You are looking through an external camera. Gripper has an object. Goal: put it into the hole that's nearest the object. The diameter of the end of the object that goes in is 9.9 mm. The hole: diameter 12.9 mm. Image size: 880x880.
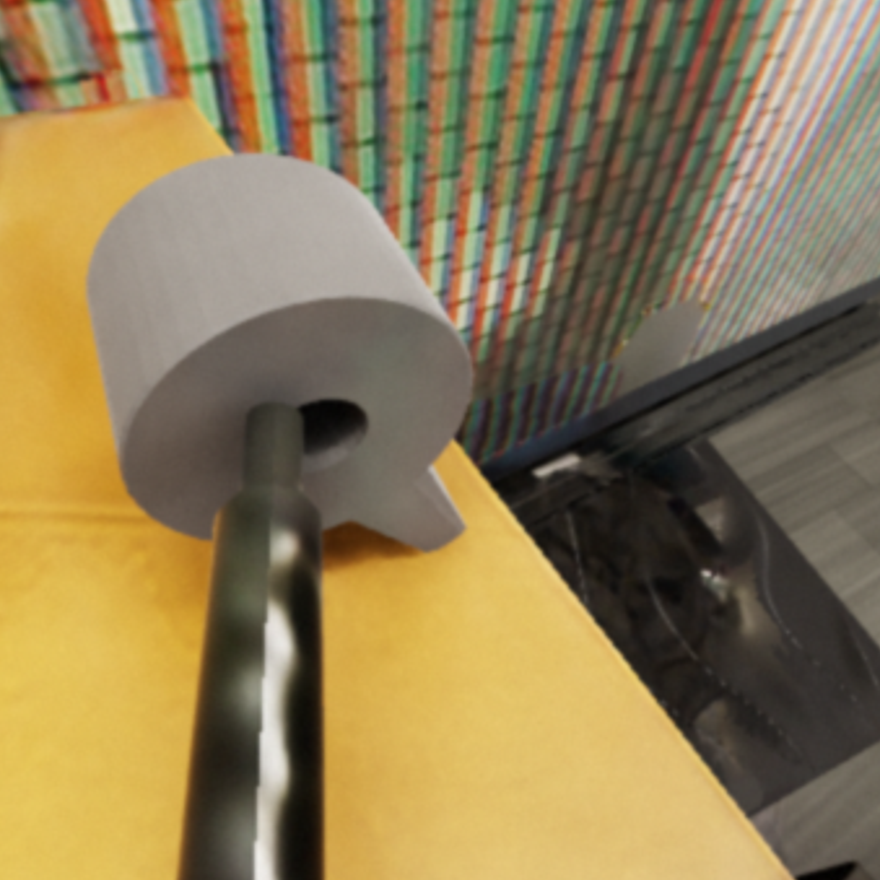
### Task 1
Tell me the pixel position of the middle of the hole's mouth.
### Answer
(317, 437)

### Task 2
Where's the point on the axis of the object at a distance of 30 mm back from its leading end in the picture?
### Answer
(260, 702)

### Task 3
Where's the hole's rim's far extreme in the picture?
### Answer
(328, 467)

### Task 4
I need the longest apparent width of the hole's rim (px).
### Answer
110 px

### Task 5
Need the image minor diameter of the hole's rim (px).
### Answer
67 px

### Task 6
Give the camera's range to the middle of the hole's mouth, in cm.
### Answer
8.3 cm

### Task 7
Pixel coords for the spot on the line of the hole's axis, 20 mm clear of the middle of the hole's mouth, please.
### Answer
(376, 575)

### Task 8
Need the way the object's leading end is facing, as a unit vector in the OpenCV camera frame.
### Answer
[-0.15, -0.76, 0.63]

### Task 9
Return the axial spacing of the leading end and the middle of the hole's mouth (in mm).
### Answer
2 mm

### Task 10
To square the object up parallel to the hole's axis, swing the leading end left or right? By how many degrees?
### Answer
Left, 17 degrees

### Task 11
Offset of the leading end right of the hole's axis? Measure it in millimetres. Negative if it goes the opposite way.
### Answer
-4

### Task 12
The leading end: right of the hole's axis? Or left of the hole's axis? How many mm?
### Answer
Left, 4 mm

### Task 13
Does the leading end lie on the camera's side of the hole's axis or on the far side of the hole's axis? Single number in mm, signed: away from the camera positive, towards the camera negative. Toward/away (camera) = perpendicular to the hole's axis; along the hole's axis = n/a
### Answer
-8

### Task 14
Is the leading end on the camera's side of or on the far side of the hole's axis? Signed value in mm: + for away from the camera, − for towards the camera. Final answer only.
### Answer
-8

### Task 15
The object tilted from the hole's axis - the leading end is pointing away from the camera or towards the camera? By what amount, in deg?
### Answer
Away, 2 degrees

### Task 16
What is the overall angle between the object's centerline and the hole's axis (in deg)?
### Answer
18 degrees
